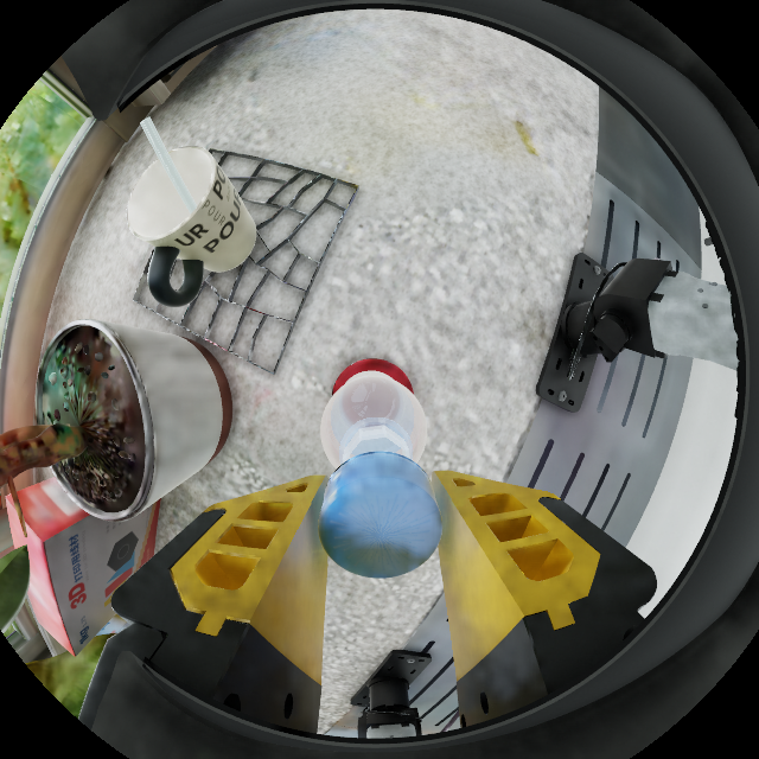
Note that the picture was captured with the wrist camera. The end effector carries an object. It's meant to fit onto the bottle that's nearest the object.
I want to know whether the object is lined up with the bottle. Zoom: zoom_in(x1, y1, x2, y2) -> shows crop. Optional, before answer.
zoom_in(280, 400, 450, 570)
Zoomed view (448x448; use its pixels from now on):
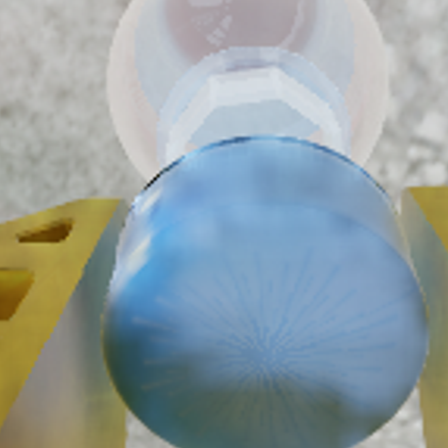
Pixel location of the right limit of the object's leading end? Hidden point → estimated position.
(405, 250)
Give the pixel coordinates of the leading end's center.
(262, 264)
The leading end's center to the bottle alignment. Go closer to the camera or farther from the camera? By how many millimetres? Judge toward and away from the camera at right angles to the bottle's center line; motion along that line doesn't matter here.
2 mm closer
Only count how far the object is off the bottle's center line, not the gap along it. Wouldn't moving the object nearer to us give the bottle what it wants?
Yes
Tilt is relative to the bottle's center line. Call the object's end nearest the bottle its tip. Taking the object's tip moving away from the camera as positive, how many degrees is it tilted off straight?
-2.9°
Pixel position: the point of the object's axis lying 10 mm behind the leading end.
(264, 308)
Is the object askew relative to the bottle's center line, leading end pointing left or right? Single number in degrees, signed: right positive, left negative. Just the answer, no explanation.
1.5
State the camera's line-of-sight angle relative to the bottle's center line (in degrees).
18.8
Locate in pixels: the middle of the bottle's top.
(257, 177)
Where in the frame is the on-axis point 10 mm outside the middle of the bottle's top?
(259, 202)
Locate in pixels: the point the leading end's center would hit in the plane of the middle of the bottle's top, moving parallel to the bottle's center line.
(256, 189)
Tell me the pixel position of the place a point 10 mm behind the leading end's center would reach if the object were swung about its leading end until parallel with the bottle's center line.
(266, 304)
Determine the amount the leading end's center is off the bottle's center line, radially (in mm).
2
